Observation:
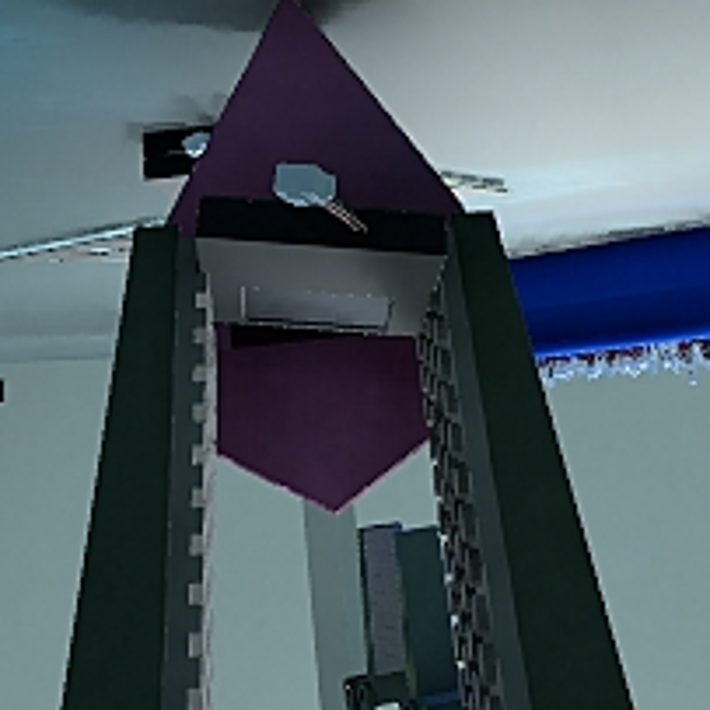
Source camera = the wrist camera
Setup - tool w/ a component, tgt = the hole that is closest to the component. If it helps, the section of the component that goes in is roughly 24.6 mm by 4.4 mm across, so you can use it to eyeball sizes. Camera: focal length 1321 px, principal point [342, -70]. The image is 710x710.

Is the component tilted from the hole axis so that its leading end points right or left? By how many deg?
left, 6 degrees
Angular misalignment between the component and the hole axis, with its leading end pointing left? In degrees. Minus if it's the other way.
6
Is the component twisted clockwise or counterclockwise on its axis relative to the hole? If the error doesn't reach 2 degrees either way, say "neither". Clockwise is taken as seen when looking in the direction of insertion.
clockwise
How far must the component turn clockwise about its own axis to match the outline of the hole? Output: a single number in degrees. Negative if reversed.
-10
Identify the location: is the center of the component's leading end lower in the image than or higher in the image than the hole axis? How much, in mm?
higher, 0.3 mm
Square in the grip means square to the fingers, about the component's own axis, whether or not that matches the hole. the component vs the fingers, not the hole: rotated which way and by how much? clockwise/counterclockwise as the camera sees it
clockwise, 7°
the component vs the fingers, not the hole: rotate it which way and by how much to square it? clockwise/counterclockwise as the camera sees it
counterclockwise, 7°
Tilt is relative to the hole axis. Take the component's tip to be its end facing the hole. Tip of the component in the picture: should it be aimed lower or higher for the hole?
higher
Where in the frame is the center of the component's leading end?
[315, 310]
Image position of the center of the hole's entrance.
[317, 315]
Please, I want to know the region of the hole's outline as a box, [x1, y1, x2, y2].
[211, 280, 424, 351]
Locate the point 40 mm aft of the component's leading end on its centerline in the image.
[324, 189]
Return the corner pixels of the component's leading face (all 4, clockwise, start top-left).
[213, 283], [420, 299], [419, 337], [209, 321]
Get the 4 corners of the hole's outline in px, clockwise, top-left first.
[211, 304], [419, 280], [424, 327], [215, 351]
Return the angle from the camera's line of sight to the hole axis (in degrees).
5 degrees
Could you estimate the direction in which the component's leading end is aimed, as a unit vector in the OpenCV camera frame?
[-0.04, 0.52, 0.85]
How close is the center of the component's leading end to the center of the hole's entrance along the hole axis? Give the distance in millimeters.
Unclear when looking along the axis: about 0 to 14 mm. A look from the side would help.
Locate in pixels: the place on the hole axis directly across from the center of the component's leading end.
[313, 313]
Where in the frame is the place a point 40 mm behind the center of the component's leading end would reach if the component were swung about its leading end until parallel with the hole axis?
[279, 286]
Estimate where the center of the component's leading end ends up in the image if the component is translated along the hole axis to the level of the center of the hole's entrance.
[320, 313]
